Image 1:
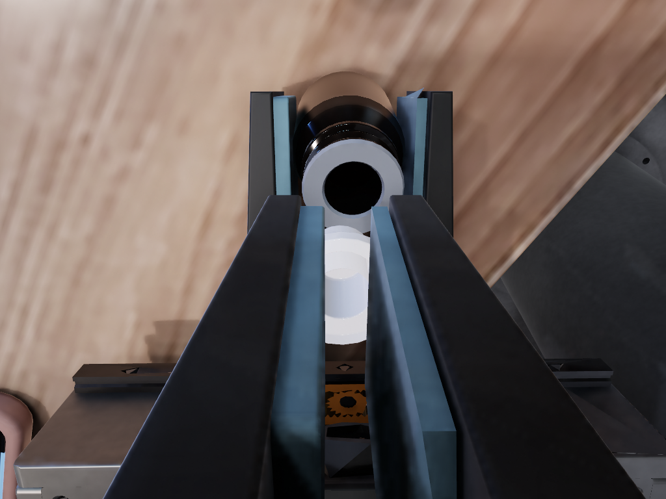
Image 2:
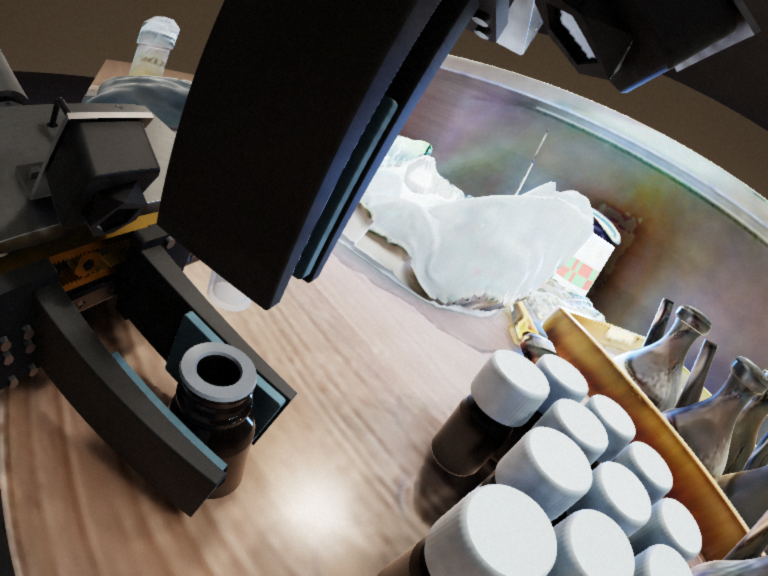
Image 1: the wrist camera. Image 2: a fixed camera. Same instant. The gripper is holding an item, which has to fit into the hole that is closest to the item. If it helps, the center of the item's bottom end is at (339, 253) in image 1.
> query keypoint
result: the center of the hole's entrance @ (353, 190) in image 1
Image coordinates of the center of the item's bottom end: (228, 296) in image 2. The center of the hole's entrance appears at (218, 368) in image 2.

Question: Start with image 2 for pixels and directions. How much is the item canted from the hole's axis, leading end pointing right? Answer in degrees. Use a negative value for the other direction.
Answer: -4

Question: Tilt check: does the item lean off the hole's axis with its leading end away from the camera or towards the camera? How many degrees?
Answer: Away, 2°

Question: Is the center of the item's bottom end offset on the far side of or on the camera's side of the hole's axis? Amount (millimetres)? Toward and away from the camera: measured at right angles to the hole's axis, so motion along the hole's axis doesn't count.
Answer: Far side, 4 mm

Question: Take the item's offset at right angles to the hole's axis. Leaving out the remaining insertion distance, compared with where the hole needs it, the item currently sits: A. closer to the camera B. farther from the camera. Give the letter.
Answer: B
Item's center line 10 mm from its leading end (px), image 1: (341, 285)
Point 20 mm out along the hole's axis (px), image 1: (360, 244)
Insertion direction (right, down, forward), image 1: [-0.02, -0.51, 0.86]
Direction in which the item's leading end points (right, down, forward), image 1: [-0.01, -0.44, 0.90]
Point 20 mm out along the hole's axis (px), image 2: (232, 299)
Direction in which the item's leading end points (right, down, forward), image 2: [-0.46, 0.79, 0.41]
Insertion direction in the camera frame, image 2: [-0.39, 0.82, 0.41]
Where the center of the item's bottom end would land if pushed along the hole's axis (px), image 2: (217, 355)
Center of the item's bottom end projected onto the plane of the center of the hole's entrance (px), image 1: (336, 205)
